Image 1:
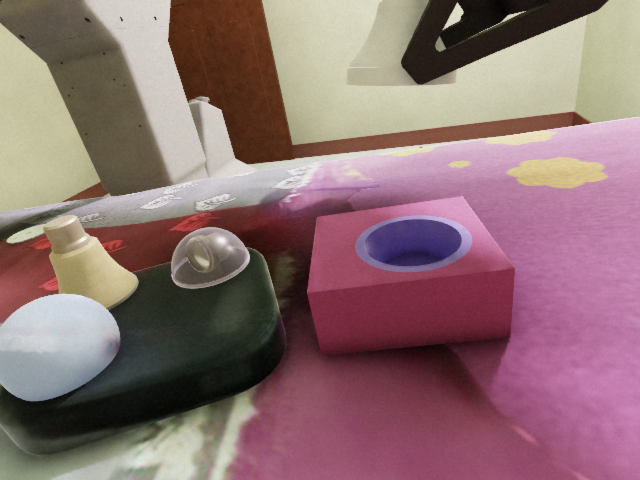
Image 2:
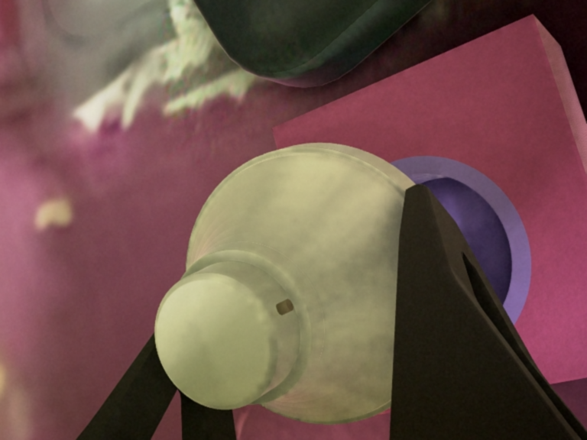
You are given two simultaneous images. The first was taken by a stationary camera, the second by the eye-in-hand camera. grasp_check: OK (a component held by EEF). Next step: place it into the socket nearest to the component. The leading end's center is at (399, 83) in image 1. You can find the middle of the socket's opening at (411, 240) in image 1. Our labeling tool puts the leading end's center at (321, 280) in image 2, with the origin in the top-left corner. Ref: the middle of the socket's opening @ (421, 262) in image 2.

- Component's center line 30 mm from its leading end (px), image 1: (403, 21)
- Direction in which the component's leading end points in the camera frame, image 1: [0.02, 0.91, 0.41]
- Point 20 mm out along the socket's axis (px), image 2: (398, 266)
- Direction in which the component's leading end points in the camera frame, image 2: [0.40, -0.13, 0.91]
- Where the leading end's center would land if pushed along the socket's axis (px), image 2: (454, 258)
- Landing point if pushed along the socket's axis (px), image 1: (411, 231)
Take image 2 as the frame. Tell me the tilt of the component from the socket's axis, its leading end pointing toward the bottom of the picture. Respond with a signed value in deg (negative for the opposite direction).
-8
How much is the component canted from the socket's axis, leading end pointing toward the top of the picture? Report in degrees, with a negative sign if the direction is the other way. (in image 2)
8
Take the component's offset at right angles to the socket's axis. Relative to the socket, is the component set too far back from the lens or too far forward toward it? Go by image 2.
Too far forward toward the lens, 11.5 mm.
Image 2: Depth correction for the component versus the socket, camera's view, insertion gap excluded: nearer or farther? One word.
farther
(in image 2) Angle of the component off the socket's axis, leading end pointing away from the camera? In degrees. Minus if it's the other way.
5
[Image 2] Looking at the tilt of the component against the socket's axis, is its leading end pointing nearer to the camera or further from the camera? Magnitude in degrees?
Further, 5 deg
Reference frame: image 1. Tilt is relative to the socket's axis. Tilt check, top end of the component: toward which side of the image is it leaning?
Right
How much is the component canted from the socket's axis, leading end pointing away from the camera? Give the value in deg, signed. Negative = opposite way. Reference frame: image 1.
-5
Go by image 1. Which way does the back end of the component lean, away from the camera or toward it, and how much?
Away from the camera, 5 degrees.
